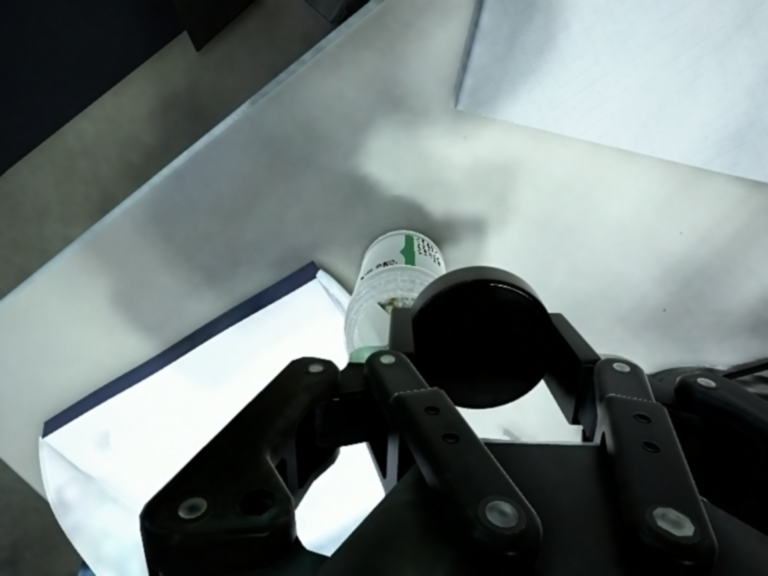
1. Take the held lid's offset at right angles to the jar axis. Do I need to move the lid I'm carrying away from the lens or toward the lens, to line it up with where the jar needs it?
I need to move it away from the lens.
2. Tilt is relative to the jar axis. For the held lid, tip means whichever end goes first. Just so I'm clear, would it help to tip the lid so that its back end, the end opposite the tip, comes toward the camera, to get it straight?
Yes
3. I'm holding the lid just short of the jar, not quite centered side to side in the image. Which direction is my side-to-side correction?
Leftward.
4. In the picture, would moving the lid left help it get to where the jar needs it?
Yes
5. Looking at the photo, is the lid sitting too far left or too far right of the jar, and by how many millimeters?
Too far right, 27.5 mm
